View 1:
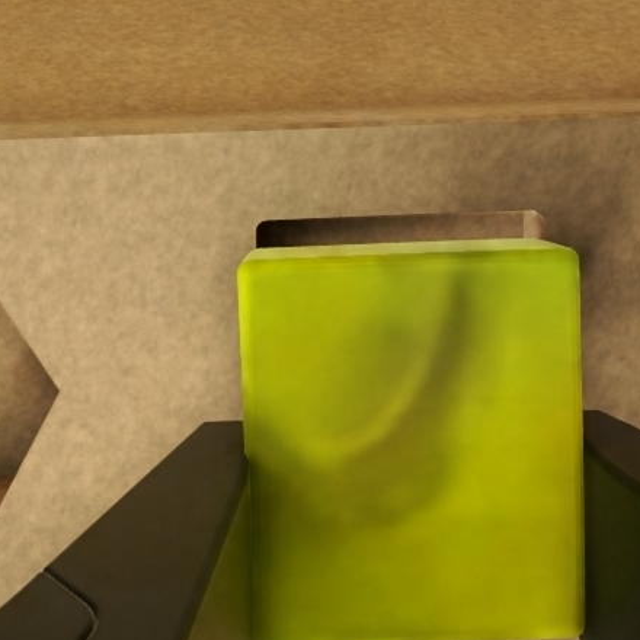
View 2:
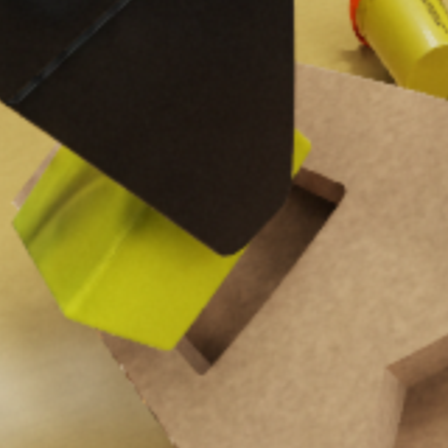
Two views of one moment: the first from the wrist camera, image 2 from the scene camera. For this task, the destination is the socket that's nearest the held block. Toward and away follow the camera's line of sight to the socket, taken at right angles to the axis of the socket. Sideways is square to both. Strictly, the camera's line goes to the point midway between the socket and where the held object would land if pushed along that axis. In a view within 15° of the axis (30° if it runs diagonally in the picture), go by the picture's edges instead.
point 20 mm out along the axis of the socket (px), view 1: (428, 443)
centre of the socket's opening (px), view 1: (402, 379)
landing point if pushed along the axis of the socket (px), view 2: (229, 245)
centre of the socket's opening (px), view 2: (222, 242)
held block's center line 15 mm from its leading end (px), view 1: (417, 453)
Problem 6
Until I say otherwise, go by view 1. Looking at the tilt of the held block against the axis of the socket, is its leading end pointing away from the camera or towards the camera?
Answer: away
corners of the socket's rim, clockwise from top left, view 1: (252, 219), (546, 209), (545, 532), (264, 540)
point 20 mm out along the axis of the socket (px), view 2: (139, 175)
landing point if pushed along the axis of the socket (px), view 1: (385, 383)
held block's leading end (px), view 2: (191, 214)
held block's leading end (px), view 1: (395, 412)
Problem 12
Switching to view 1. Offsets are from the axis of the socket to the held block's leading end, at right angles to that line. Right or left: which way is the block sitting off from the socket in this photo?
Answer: left
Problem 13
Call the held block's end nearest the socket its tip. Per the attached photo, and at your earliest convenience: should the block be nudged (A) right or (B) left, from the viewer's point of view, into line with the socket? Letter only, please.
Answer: A
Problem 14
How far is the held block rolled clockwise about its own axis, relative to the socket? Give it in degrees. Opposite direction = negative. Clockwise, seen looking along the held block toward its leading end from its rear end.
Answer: 0
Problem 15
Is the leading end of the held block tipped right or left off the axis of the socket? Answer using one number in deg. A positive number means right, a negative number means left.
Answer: -2
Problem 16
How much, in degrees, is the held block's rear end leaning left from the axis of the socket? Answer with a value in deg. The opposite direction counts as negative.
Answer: -2
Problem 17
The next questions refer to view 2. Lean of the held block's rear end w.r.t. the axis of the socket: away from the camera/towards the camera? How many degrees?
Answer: away, 1 degree
